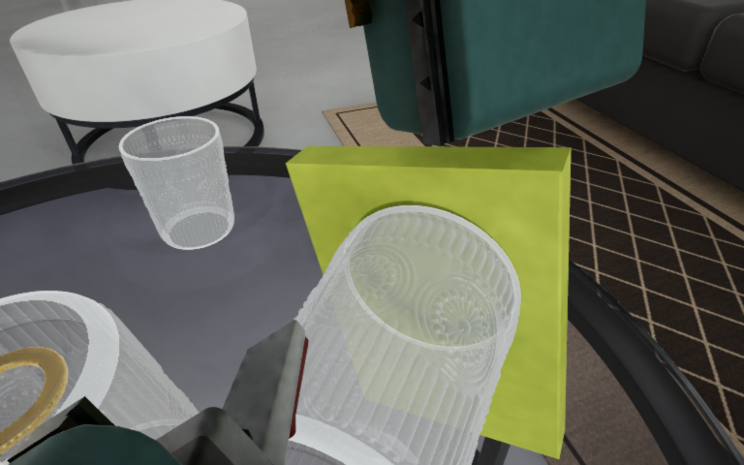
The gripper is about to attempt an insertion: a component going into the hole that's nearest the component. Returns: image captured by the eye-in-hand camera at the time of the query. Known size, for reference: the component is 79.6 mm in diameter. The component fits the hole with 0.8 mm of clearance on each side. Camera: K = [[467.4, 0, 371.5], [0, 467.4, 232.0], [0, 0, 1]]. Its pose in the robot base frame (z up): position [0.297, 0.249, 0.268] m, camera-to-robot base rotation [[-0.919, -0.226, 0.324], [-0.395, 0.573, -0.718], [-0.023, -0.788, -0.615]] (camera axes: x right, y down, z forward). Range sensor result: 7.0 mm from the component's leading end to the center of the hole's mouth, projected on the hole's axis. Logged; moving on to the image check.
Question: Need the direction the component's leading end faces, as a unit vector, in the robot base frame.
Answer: [0.01, -1.00, -0.04]
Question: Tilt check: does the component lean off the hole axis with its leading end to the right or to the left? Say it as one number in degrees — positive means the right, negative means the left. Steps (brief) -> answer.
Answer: Leading end at [426, 283]
50 mm back along its center line: [385, 371]
If it were straight, that would be at [375, 371]
The difference has a component of 8.1 px to the right
At about 2.86 px/mm, that's 8.1 / 2.86 = 2.8 mm
Its rear end leans asin(2.8 / 50) = 3° that way, so its leading end points to the left
Final answer: -3
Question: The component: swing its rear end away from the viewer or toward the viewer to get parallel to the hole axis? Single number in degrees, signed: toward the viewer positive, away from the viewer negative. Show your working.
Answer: Leading end at [426, 283]
50 mm back along its center line: [385, 371]
If it were straight, that would be at [375, 371]
The difference has a component of 4.8 px toward the viewer
At about 1.5 px/mm, that's 4.8 / 1.5 = 3.2 mm
Its rear end leans asin(3.2 / 50) = 4° that way, so its leading end points away from the viewer
Final answer: -4
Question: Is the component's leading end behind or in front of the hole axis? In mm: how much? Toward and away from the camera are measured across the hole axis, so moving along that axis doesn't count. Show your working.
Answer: Leading end at [426, 283], hole at [427, 278]
Gap along the axis ≈ 7.0 mm
Pushed straight in, it lands at [432, 273]
Its miss has a component of 7.3 px toward the viewer
Scale that way ≈ 1.56 px/mm
Offset = 7.3 / 1.56 = 4.7 mm
Final answer: In front, 4.7 mm
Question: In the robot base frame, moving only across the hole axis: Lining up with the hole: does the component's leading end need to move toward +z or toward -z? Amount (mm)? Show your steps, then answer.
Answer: Move to the right ≈ -0.6 mm, along [-0.95, 0.06, -0.32]
Move away from the viewer ≈ 4.7 mm, along [0.32, -0.02, -0.95]
z: -0.6 × -0.32 + 4.7 × -0.95 = -4.3 mm
Final answer: -z, 4.3 mm
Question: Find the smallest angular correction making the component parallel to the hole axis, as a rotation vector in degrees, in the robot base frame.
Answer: [-2, 0, -4]
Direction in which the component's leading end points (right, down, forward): [0.38, -0.54, 0.75]
